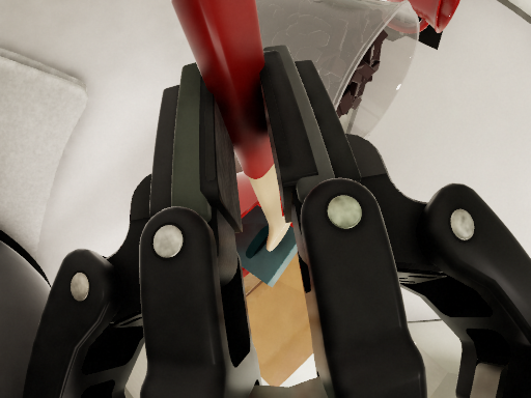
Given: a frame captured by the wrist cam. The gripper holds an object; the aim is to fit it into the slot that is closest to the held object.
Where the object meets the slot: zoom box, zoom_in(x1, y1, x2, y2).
zoom_in(230, 170, 340, 280)
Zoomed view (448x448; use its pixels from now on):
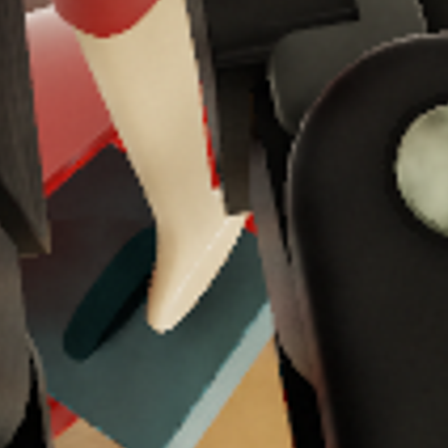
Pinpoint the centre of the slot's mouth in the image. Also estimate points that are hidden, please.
(117, 293)
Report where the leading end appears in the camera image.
(203, 278)
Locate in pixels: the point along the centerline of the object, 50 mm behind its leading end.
(184, 205)
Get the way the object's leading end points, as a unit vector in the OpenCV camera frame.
[0.11, 0.37, 0.92]
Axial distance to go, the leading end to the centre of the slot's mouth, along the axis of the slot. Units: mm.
Unclear from this far: probably 0 to 21 mm. A closer look would settle it.
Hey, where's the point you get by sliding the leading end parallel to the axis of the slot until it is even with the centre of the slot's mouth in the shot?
(208, 298)
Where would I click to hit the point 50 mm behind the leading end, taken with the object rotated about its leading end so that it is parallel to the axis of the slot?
(183, 198)
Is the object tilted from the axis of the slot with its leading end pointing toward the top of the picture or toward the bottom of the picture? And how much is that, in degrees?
up, 1°
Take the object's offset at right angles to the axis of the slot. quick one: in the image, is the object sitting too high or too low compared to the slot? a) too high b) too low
b
